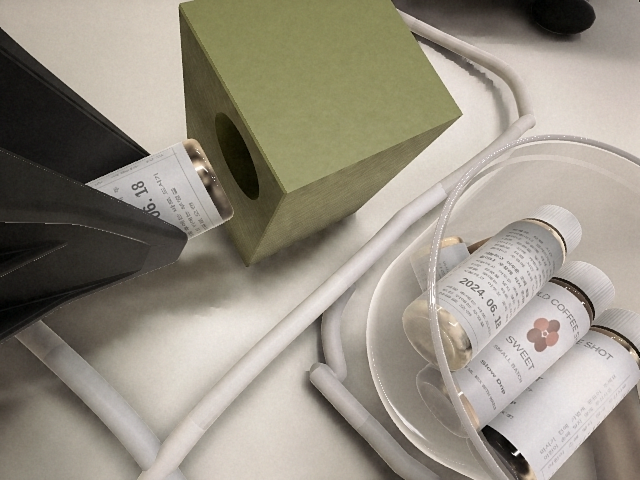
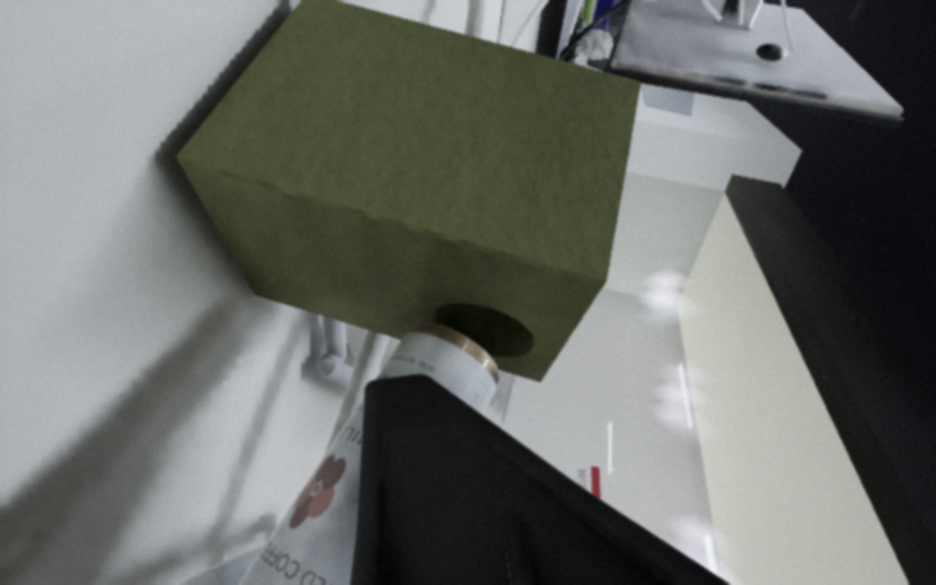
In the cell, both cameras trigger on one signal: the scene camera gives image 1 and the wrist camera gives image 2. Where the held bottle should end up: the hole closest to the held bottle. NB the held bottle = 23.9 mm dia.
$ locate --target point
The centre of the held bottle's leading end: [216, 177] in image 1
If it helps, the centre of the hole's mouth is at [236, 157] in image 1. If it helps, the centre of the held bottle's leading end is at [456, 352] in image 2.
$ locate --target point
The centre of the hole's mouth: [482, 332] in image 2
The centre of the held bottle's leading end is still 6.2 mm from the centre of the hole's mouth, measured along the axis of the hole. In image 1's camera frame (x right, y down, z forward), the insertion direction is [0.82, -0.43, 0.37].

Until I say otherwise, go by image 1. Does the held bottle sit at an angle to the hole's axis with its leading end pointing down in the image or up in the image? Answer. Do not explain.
up
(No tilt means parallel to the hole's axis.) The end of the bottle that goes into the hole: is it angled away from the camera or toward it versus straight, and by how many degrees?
Toward the camera, 11°
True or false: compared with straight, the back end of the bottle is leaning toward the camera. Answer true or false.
false
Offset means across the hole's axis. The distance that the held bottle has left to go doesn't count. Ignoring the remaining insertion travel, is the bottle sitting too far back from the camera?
Yes.
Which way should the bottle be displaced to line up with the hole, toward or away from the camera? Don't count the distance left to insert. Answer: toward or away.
toward
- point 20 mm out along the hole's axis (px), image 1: [164, 185]
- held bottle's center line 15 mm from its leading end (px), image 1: [164, 201]
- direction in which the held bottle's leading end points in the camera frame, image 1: [0.87, -0.46, 0.17]
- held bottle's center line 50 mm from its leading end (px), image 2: [325, 573]
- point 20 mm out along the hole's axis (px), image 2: [457, 413]
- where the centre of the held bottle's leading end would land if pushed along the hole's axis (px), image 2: [463, 328]
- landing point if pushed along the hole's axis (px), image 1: [237, 168]
